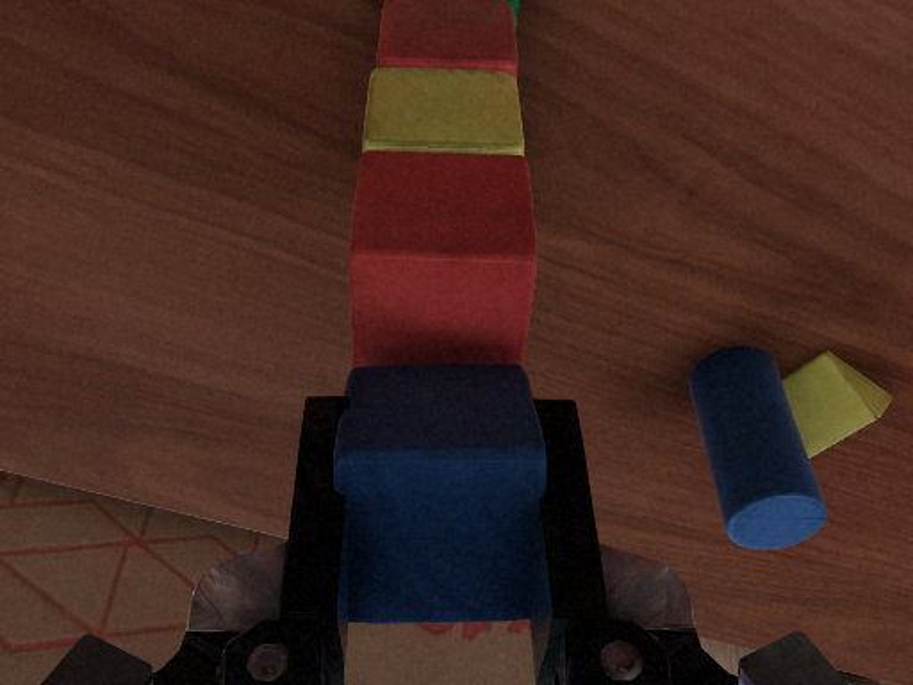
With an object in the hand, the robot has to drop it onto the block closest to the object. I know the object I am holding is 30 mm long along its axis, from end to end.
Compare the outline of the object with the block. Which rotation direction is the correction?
Clockwise

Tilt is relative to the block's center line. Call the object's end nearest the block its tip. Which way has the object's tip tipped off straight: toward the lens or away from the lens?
Away from the lens, by 22°.

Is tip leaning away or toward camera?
away

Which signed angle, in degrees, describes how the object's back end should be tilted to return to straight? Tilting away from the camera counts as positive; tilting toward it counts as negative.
+22°

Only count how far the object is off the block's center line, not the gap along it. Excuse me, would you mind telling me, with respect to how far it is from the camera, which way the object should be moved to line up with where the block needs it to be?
Nearer the camera

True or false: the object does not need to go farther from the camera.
True
